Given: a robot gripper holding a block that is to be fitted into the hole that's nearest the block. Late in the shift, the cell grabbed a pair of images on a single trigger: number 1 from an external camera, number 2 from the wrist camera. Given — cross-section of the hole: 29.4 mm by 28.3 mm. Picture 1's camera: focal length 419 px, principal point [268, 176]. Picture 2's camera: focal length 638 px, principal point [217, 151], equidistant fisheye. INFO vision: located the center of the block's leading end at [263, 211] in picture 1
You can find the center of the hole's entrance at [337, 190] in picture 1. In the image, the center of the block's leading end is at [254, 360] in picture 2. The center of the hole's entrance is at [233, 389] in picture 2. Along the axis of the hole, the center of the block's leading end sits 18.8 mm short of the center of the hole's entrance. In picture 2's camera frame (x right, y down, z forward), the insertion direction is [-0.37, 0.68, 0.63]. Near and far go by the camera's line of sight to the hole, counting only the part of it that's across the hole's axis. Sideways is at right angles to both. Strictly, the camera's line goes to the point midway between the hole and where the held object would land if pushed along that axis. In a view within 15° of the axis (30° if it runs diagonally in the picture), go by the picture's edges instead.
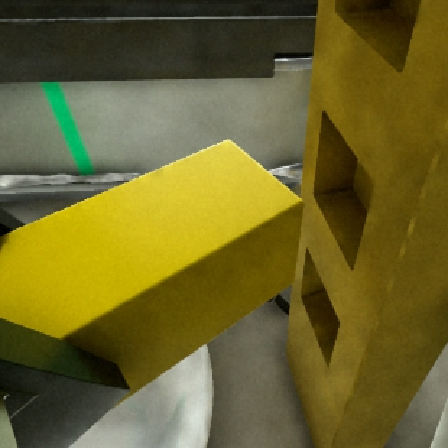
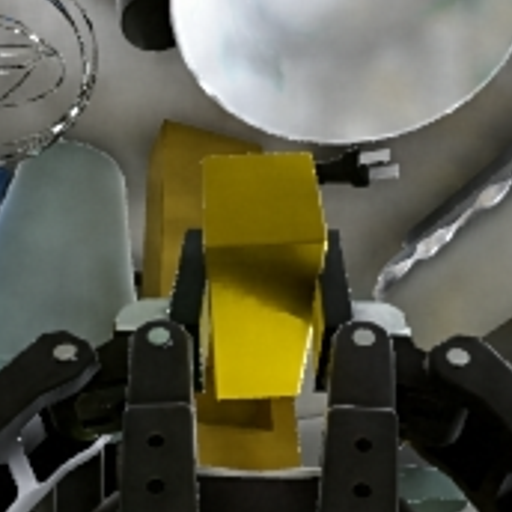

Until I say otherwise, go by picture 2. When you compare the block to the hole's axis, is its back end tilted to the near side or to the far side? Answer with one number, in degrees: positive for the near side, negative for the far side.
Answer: 16.6
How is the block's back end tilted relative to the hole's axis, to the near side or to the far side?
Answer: near side
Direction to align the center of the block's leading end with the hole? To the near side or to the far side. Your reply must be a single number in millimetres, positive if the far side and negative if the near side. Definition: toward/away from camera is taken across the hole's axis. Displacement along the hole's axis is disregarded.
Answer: -1.4
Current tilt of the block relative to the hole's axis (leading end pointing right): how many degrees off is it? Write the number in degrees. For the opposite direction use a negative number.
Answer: 16.8
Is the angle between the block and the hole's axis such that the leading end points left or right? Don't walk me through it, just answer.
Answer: right
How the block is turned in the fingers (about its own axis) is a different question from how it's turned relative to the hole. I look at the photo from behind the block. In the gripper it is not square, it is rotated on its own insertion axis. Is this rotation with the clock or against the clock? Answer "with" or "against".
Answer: against
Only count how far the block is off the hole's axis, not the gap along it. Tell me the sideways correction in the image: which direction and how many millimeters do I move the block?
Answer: Right, 1.6 mm
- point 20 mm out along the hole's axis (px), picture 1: [258, 204]
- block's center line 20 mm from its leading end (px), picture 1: [190, 251]
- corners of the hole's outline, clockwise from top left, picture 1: [323, 108], [374, 183], [352, 273], [312, 194]
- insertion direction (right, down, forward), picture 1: [0.96, -0.16, 0.21]
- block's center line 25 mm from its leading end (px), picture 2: [256, 322]
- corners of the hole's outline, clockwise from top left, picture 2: [194, 347], [266, 358], [273, 431], [196, 423]
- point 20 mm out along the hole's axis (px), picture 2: [257, 364]
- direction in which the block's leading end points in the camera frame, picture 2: [0.03, 0.71, 0.70]
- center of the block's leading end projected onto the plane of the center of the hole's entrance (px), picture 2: [232, 384]
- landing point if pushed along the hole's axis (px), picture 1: [337, 197]
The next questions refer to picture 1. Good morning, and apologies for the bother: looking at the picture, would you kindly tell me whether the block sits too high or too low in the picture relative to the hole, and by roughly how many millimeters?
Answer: Too low, by 1.6 mm
